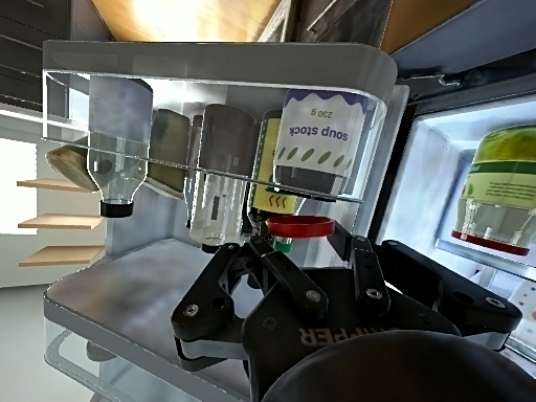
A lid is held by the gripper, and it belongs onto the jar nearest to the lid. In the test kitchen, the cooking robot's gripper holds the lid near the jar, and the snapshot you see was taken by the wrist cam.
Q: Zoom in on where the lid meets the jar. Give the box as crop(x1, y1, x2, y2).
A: crop(240, 170, 350, 280)
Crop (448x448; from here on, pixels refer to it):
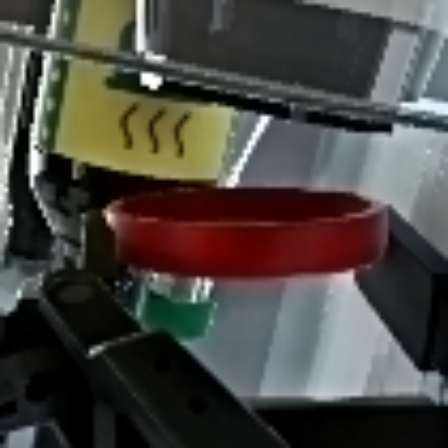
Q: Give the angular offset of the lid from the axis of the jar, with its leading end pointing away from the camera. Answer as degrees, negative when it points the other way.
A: 4
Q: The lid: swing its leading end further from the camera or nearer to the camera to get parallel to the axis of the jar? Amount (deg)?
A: 4° nearer
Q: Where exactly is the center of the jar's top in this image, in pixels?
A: [263, 105]
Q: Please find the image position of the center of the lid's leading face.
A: [240, 202]
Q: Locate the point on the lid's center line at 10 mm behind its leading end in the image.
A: [241, 244]
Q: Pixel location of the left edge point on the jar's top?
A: [143, 79]
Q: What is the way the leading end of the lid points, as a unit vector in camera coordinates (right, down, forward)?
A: [-0.03, -1.00, -0.02]
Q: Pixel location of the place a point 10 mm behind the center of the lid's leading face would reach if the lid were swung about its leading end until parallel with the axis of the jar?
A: [230, 242]
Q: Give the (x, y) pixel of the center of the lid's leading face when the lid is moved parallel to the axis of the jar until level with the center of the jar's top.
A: [263, 106]
